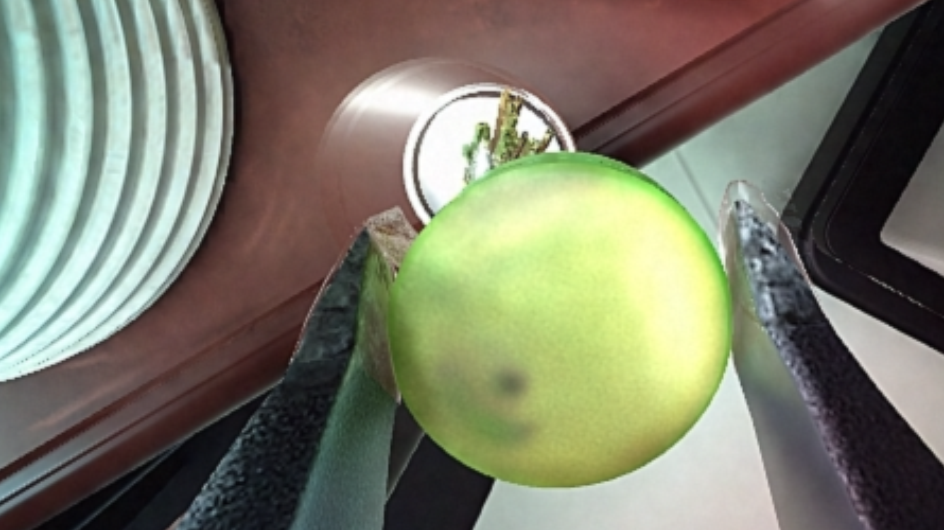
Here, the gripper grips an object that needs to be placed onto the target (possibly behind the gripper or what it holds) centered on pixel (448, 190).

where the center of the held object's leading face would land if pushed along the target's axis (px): (564, 287)
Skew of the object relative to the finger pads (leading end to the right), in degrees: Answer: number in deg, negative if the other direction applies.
-1
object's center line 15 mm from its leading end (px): (568, 332)
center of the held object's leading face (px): (565, 301)
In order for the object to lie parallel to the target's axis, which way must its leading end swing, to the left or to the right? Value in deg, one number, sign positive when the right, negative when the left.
0
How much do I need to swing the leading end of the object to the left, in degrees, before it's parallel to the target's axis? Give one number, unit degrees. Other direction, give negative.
0
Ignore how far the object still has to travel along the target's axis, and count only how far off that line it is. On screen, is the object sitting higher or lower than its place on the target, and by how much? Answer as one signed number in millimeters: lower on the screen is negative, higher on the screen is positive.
-18 mm
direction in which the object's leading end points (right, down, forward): [-0.12, -0.26, 0.96]
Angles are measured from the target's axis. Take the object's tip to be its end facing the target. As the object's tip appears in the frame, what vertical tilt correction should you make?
Tip tilted down
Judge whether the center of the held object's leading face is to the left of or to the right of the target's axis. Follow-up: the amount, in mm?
right, 20 mm
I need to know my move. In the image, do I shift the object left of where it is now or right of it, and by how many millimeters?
Left of it, 20 mm
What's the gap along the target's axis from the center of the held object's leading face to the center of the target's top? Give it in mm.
Hard to tell from nearly end-on: probably 3 to 16 mm. A look from the side would settle it.
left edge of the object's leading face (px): (411, 305)
